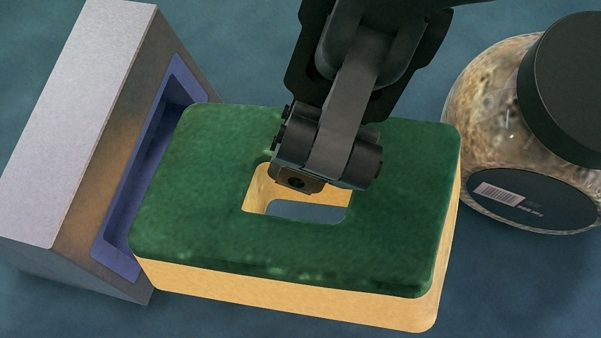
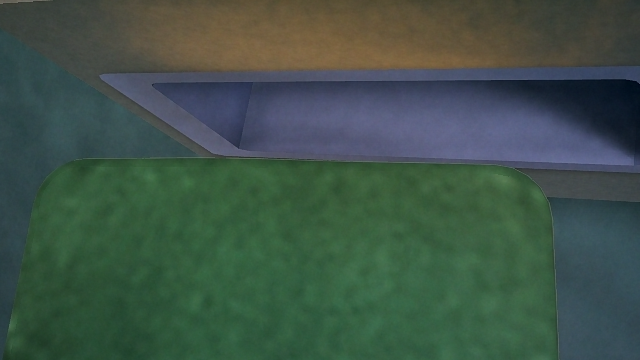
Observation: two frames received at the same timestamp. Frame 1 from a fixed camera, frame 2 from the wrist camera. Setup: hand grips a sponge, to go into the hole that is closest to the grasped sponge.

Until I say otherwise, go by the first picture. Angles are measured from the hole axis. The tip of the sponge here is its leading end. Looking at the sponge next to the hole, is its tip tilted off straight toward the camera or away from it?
Its tip is tilted off toward the camera.
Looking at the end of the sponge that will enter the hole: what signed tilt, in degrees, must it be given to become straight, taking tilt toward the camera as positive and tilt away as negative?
-3°
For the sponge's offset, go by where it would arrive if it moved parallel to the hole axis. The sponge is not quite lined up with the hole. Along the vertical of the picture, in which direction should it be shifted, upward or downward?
Upward
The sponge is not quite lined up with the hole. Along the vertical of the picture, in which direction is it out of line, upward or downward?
Downward
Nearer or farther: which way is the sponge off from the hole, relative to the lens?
Nearer
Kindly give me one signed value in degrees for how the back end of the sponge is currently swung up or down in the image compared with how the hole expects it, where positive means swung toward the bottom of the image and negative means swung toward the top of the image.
-5°
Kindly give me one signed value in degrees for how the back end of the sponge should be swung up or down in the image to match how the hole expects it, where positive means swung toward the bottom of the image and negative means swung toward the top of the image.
+5°
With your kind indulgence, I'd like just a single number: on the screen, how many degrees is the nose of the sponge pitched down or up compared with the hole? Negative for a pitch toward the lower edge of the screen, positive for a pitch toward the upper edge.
-5°
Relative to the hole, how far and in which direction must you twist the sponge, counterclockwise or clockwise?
Twist it 14° counterclockwise.
